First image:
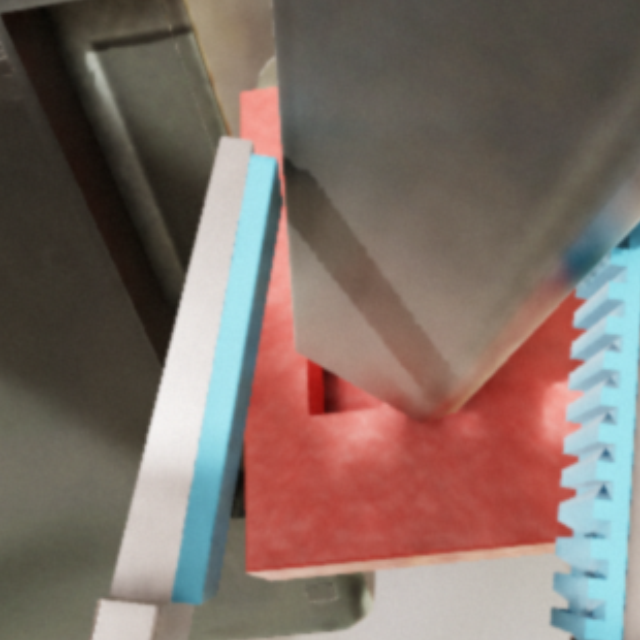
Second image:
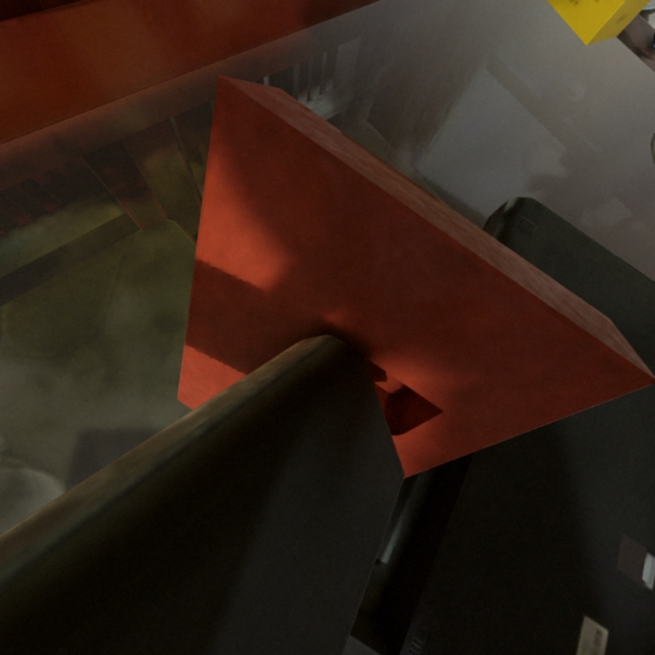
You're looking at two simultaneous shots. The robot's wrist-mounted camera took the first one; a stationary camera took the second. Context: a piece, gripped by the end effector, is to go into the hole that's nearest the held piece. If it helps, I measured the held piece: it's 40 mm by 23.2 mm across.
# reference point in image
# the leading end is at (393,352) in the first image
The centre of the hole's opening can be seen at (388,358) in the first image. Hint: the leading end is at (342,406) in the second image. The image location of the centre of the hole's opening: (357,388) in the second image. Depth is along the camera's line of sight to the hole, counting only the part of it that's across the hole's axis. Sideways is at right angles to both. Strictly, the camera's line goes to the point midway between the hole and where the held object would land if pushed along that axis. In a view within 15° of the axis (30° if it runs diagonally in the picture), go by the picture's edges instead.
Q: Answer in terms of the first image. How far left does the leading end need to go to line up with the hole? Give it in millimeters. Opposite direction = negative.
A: 1.7
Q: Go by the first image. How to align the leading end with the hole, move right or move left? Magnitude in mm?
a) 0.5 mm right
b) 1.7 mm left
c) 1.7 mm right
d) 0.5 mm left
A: b
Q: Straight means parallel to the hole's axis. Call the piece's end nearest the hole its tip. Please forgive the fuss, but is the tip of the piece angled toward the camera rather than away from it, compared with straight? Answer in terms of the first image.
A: No
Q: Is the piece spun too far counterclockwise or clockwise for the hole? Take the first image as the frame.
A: Clockwise
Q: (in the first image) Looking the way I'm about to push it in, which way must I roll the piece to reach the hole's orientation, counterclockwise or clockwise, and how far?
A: Counterclockwise, 34°.
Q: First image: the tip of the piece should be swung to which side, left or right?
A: right
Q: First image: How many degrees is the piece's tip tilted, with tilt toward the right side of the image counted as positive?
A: -10°
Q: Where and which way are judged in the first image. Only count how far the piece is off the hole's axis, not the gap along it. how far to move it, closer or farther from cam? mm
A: farther, 2.3 mm
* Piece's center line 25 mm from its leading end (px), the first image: (403,327)
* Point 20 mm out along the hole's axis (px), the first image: (374,332)
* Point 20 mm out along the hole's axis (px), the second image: (333,450)
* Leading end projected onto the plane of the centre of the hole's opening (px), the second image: (352,381)
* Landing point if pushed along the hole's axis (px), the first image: (399,363)
